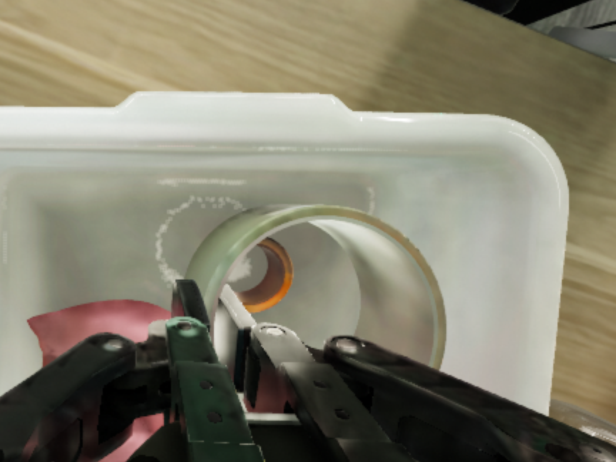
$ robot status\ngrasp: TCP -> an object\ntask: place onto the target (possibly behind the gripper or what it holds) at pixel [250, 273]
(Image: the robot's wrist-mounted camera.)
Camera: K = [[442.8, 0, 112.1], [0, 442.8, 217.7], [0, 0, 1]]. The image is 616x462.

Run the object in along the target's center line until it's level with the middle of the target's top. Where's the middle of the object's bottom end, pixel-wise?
[244, 277]
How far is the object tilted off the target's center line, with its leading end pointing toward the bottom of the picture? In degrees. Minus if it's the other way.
3
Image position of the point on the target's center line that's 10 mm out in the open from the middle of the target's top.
[256, 277]
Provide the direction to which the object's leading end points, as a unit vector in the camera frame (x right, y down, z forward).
[0.01, -0.04, 1.00]
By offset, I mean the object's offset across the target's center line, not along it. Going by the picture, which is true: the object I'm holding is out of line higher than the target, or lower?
lower
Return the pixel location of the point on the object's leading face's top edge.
[277, 204]
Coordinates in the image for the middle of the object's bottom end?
[275, 302]
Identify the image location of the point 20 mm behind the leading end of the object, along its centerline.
[293, 313]
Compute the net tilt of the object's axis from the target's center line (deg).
3
